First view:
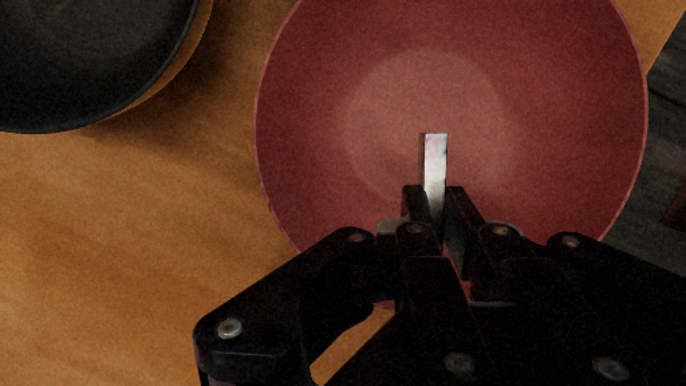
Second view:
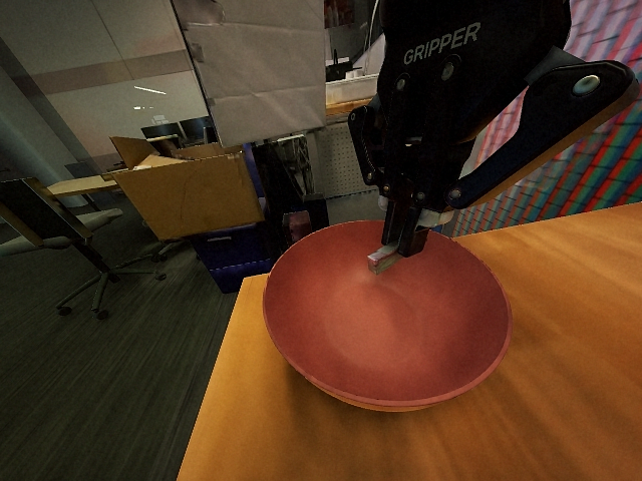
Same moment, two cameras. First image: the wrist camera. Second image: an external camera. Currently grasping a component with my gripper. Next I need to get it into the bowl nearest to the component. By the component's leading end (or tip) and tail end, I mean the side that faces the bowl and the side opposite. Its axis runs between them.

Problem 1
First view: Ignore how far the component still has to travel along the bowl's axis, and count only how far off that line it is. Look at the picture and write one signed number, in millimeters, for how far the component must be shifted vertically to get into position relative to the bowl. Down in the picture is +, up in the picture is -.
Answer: -25.6 mm
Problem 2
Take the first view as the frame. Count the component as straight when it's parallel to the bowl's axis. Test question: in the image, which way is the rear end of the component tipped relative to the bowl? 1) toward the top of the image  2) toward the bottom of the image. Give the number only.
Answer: 1
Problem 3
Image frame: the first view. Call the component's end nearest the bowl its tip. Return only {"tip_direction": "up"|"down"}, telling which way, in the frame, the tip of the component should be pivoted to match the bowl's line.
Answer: {"tip_direction": "up"}
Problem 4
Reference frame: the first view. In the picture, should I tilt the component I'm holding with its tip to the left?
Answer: No
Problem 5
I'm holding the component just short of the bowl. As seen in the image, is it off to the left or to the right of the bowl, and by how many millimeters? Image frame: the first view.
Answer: To the left, 8.1 mm
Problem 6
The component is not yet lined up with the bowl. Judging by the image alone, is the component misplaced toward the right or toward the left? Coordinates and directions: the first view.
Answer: Toward the left
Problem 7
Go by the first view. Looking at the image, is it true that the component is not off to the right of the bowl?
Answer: Yes
